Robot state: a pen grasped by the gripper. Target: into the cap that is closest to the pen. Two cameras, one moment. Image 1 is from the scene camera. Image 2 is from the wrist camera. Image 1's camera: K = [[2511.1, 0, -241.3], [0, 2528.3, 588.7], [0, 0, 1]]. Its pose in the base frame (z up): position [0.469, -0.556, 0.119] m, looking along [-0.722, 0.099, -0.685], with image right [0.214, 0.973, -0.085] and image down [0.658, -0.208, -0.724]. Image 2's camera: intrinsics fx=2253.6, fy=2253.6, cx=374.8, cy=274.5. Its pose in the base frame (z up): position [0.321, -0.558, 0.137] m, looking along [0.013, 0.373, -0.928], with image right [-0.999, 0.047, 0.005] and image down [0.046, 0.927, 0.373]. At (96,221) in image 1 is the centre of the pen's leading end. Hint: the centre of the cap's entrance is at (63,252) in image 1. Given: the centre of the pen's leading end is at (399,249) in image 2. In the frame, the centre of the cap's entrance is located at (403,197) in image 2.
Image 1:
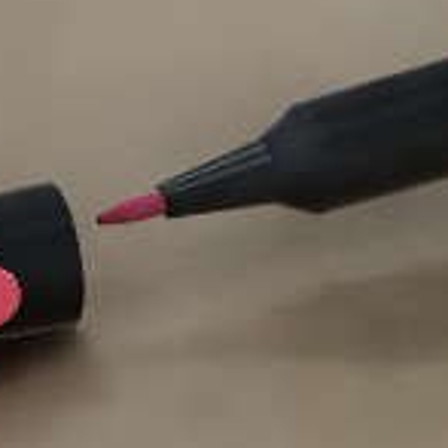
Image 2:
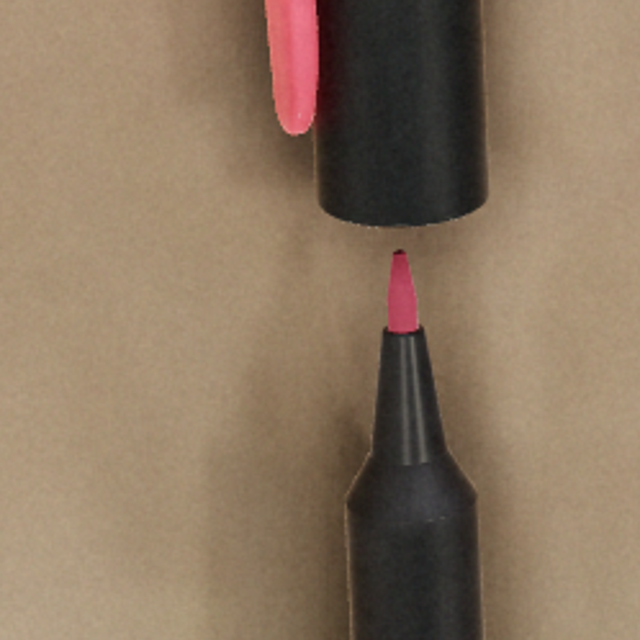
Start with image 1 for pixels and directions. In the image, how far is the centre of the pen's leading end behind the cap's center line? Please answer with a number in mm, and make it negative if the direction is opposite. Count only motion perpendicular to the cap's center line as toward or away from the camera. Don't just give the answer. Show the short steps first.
Image 1: leading end at (96,221), cap at (63,252)
Image 2: leading end at (399,249), cap at (403,197)
Let g be the gap along the axis, d the offset away from image 1's camera, and s the offset downward in image 1
s ≈ -1.8 mm
In image 1 it looks 2.8 mm out along the axis: 0.97 g - 0.24 d = 2.8
In image 2 it looks -0.4 mm across the axis (right is positive): 0.8 d - 0.6 s = -0.4
Solving: g = 2.4 mm, d = -1.8 mm
Final answer: -1.8
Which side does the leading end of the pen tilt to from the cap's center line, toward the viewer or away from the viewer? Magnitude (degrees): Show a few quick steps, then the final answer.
Leading end at (96,221)
20 mm back along its center line: (351,146)
If it were straight, that would be at (351,169)
The difference has a component of 5.7 px toward the viewer
At about 4.82 px/mm, that's 5.7 / 4.82 = 1.2 mm
Its rear end leans asin(1.2 / 20) = 3° that way, so its leading end points away from the viewer
Final answer: 3° away
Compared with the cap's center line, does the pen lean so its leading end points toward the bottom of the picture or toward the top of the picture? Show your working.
Leading end at (96,221)
20 mm back along its center line: (351,146)
If it were straight, that would be at (351,169)
The difference has a component of 22.3 px toward the top of the picture
At about 13.53 px/mm, that's 22.3 / 13.53 = 1.6 mm
Its rear end leans asin(1.6 / 20) = 5° that way, so its leading end points toward the bottom of the picture
Final answer: Down
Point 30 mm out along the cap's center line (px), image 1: (441,175)
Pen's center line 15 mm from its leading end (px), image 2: (410,477)
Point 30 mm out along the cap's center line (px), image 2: (422,618)
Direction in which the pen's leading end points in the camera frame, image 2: [-0.05, -0.96, -0.28]
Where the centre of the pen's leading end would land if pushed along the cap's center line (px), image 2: (397,212)
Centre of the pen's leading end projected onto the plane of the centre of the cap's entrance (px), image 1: (65,227)
